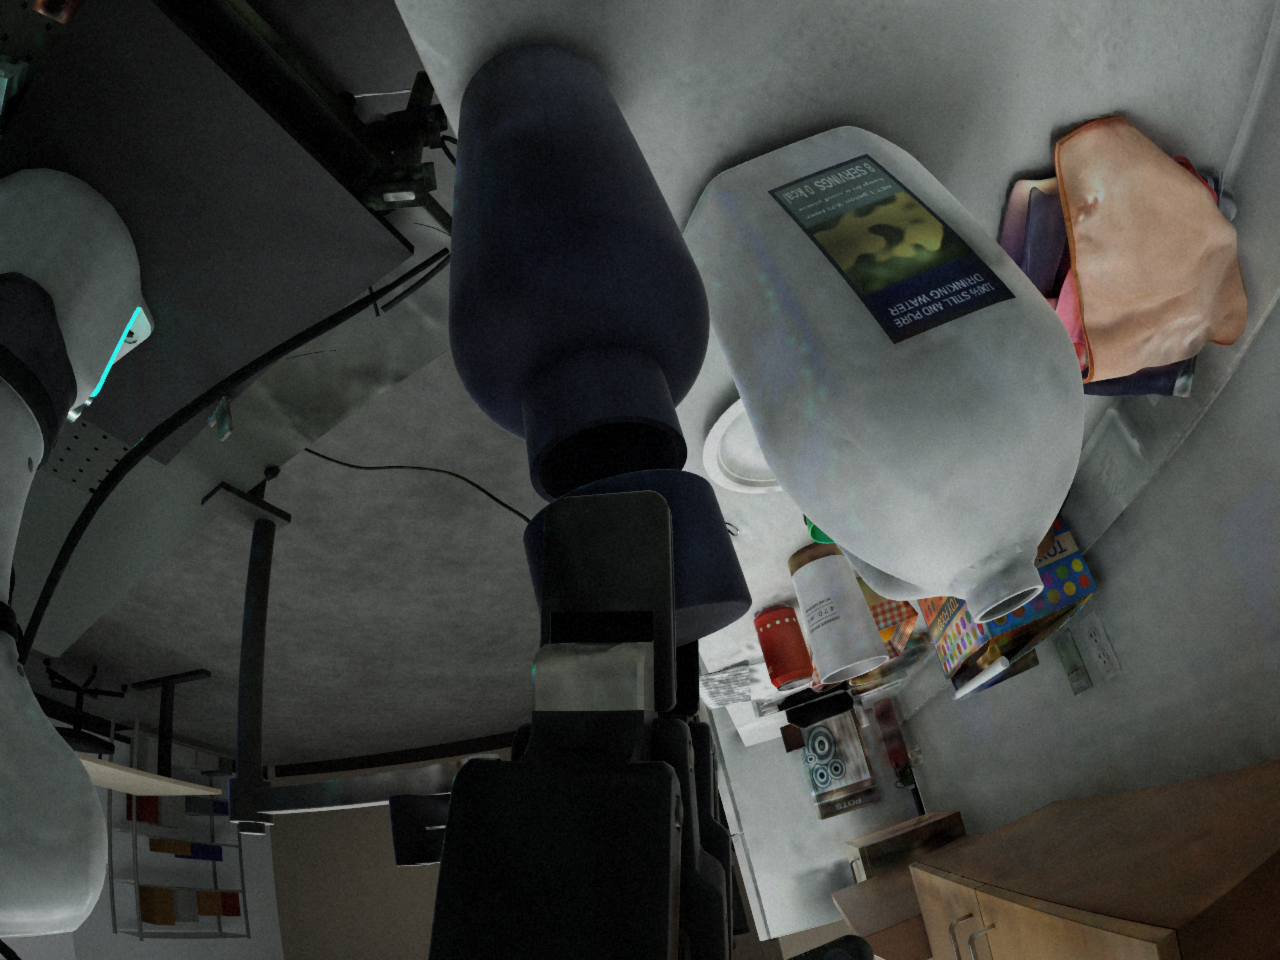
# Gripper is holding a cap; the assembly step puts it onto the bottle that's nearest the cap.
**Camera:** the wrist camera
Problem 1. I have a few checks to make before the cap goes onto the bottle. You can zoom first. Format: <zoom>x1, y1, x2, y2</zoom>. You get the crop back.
<zoom>520, 370, 800, 650</zoom>
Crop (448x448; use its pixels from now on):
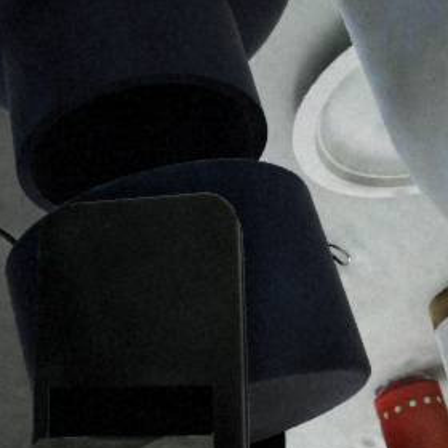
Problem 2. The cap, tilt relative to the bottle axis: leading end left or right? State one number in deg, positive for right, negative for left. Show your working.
Leading end at (158, 235)
10 mm back along its center line: (177, 303)
If it were straight, that would be at (172, 300)
The difference has a component of 4.4 px right
At about 7.67 px/mm, that's 4.4 / 7.67 = 0.6 mm
Its rear end leans asin(0.6 / 10) = 3° that way, so its leading end points left
=> -3
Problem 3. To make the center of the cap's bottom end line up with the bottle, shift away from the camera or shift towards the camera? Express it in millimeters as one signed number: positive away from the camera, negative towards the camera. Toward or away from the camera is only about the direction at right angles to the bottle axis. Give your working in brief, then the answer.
Leading end at (158, 235), bottle at (143, 157)
Gap along the axis ≈ 13.2 mm
Pushed straight on, it lands at (140, 156)
Its miss has a component of 1.5 px towards the camera
Scale that way ≈ 4.0 px/mm
Offset = 1.5 / 4.0 = 0.4 mm
=> 0.4
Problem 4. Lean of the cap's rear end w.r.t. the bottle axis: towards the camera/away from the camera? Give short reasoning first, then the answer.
Leading end at (158, 235)
10 mm back along its center line: (177, 303)
If it were straight, that would be at (172, 300)
The difference has a component of 4.5 px away from the camera
At about 3.36 px/mm, that's 4.5 / 3.36 = 1.3 mm
Its rear end leans asin(1.3 / 10) = 7° that way, so its leading end points towards the camera
=> away
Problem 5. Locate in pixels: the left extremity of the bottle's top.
(18, 184)
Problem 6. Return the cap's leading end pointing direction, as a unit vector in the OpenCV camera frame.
[-0.27, -0.87, 0.42]
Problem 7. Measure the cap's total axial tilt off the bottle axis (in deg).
8°
